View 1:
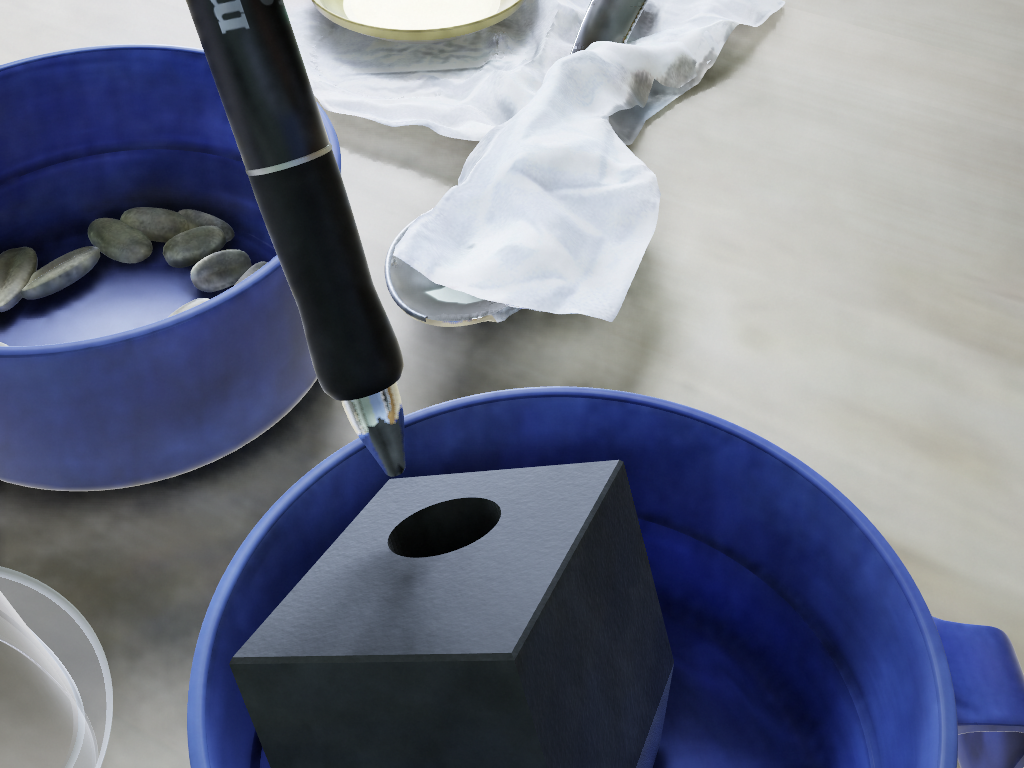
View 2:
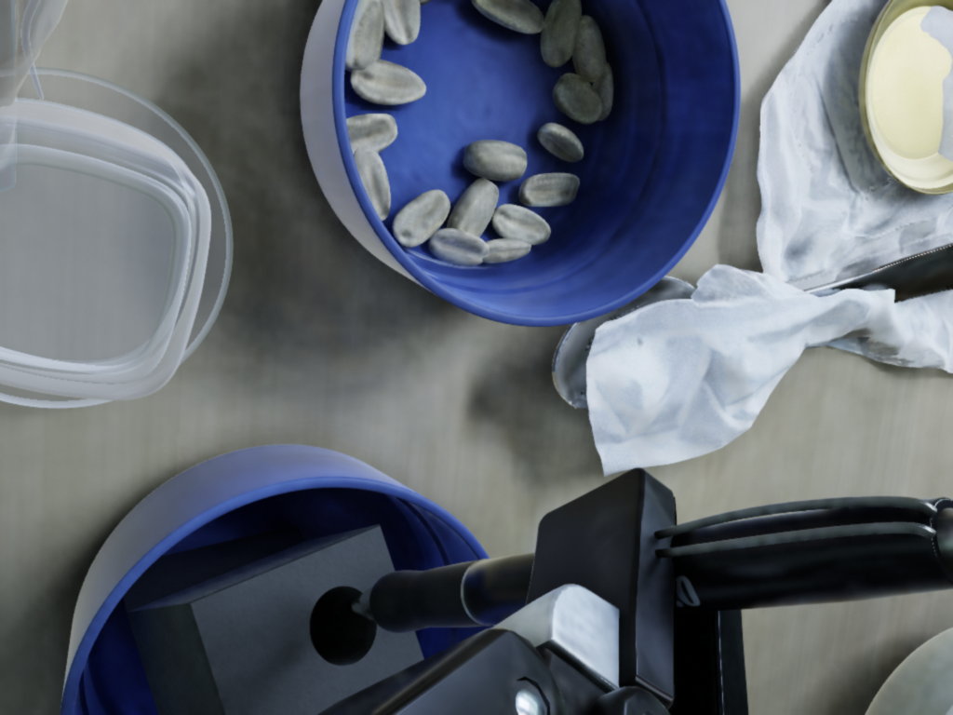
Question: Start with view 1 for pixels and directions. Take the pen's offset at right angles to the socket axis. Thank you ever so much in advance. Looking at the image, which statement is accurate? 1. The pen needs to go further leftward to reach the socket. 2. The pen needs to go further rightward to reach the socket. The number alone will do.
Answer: 2
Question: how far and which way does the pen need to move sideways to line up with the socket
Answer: 4.2 mm right
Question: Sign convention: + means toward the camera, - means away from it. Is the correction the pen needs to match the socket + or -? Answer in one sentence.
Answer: The correction is +.
